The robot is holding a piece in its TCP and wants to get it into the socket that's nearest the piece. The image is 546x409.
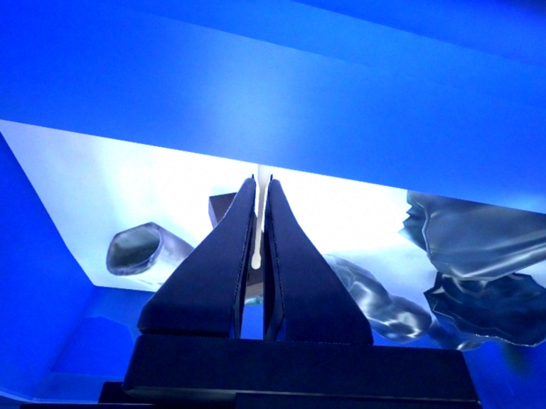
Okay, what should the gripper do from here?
Tilt the piece's rear end 7° to the right, pivoting on its leading end. Move the piece 3.4 mm to the left and 3.6 mm nearer to the camera. Then push it straight in.
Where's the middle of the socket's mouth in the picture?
(246, 277)
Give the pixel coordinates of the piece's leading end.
(255, 267)
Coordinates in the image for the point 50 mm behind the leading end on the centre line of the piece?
(260, 209)
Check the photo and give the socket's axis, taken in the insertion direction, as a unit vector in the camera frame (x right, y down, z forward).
[-0.20, 0.62, 0.76]
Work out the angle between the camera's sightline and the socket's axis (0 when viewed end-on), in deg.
26°
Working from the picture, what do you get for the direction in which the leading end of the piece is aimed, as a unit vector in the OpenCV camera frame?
[-0.09, 0.66, 0.75]
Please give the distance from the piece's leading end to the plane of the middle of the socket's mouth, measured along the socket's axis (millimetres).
6.9 mm
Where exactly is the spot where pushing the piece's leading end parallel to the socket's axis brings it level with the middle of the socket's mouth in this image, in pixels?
(253, 273)
